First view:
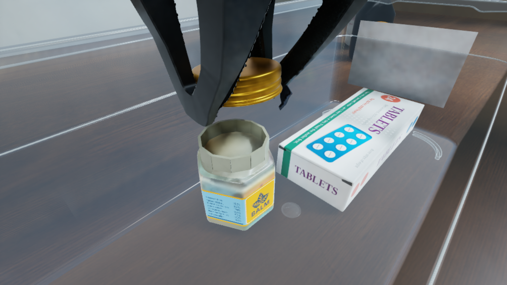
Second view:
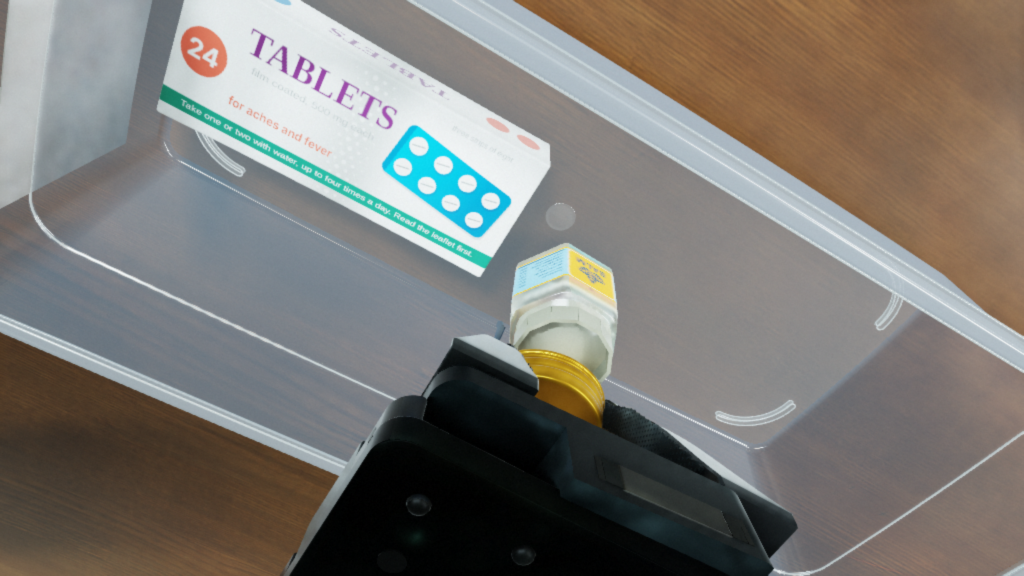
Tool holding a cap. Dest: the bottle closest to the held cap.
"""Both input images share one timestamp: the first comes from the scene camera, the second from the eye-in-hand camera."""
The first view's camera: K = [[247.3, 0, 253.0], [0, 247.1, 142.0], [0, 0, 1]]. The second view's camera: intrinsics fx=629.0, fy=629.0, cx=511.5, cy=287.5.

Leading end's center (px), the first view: x=238, y=90
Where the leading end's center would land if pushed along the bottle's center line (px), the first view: x=240, y=129
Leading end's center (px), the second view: x=540, y=397
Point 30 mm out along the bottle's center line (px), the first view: x=229, y=78
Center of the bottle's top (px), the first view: x=233, y=136
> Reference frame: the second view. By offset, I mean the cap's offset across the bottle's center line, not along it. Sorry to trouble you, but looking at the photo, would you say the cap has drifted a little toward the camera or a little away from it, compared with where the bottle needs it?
toward
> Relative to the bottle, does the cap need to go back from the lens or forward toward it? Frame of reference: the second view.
Back from the lens, 1.4 mm.
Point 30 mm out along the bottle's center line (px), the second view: x=561, y=420
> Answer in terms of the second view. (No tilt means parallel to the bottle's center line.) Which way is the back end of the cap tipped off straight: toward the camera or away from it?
The back end is tipped away from the camera.
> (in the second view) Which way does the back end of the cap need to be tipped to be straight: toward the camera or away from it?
The back end needs to be tipped toward the camera.
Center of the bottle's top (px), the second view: x=562, y=360
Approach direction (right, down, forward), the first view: [0.01, 0.81, 0.58]
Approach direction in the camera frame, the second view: [0.07, -0.52, 0.85]
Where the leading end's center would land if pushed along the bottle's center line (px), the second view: x=542, y=356
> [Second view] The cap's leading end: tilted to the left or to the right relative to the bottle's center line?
Right
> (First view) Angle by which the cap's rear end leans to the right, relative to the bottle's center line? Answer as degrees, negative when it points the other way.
-2
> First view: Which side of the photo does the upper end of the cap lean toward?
The left.
